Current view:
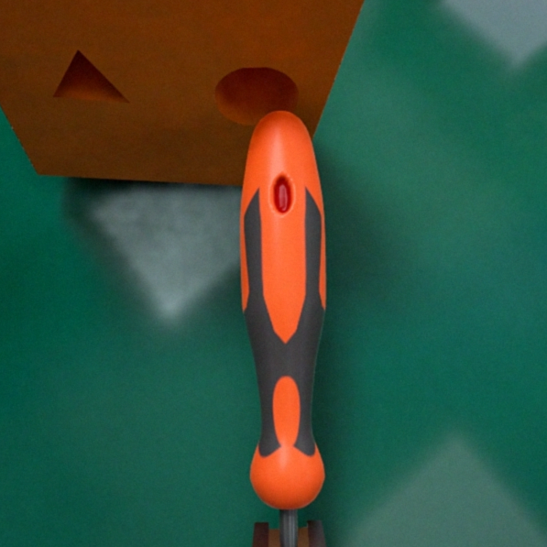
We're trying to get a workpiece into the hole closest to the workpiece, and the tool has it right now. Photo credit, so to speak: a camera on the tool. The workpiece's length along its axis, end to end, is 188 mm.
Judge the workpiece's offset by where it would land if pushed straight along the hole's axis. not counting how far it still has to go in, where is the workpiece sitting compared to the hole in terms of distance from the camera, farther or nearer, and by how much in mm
nearer, 3.6 mm
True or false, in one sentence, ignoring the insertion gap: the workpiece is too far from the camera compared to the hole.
False, it is not too far from the camera.
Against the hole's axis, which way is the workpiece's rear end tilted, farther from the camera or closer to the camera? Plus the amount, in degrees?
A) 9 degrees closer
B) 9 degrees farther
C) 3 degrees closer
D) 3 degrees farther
B
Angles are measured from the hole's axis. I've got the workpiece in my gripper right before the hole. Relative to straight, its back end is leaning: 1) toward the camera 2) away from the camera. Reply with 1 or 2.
2
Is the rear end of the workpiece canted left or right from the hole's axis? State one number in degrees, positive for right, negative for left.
-1
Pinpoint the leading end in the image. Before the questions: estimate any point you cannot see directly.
(280, 114)
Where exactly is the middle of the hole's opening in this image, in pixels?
(256, 98)
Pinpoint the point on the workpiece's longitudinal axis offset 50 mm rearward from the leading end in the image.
(283, 273)
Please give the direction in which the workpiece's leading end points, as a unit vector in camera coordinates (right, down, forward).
[-0.02, -0.97, 0.23]
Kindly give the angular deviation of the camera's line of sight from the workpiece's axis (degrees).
59 degrees
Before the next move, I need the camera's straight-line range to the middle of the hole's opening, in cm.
16.3 cm
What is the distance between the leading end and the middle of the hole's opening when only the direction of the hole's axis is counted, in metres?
0.0097 m
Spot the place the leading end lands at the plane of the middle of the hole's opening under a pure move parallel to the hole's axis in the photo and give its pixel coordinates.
(278, 89)
